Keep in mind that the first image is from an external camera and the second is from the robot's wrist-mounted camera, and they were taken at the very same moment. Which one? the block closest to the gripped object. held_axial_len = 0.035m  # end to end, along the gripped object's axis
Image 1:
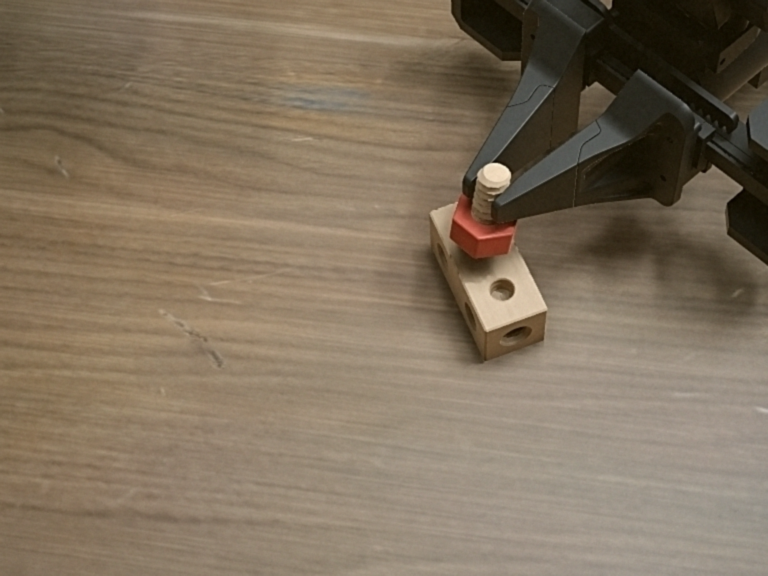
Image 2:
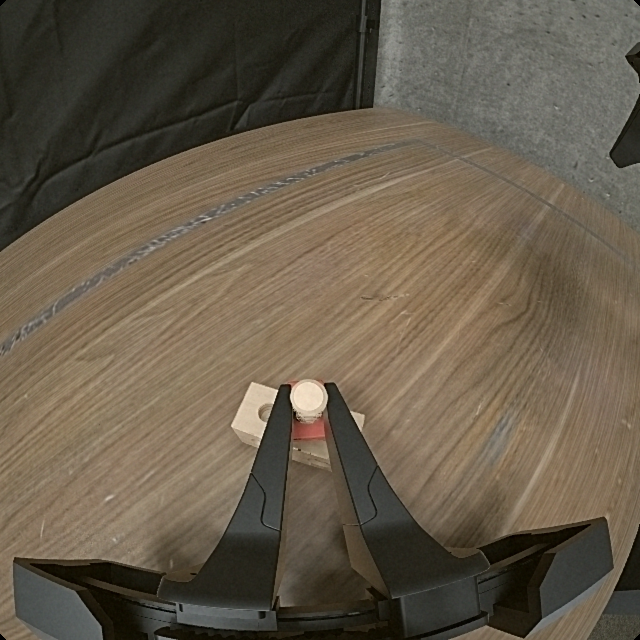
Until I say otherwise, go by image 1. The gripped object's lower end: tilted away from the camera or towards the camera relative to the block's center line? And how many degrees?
towards, 10°
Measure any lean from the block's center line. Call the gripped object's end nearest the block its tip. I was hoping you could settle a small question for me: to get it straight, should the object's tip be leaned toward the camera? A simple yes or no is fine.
No
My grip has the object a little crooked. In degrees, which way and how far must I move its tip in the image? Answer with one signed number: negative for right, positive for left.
-7°
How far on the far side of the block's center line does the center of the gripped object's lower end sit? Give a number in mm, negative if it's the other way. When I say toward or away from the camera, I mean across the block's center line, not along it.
+3.8
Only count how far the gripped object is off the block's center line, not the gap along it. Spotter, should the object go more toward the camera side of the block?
Yes
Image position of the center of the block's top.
(487, 259)
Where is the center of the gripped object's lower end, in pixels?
(482, 233)
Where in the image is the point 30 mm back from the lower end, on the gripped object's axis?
(492, 181)
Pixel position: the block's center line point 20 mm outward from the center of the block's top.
(487, 232)
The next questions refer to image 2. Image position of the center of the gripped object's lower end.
(306, 414)
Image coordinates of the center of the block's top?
(298, 421)
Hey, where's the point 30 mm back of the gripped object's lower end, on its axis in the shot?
(308, 398)
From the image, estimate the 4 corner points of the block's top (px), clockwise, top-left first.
(251, 380), (366, 414), (352, 466), (229, 426)
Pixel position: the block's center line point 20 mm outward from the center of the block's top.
(296, 405)
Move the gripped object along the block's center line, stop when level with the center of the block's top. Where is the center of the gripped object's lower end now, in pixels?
(306, 424)
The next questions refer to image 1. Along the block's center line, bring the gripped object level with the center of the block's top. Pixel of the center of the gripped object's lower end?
(482, 250)
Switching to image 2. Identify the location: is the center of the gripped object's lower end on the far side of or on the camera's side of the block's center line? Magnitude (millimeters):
camera's side, 1.4 mm
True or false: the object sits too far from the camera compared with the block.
False
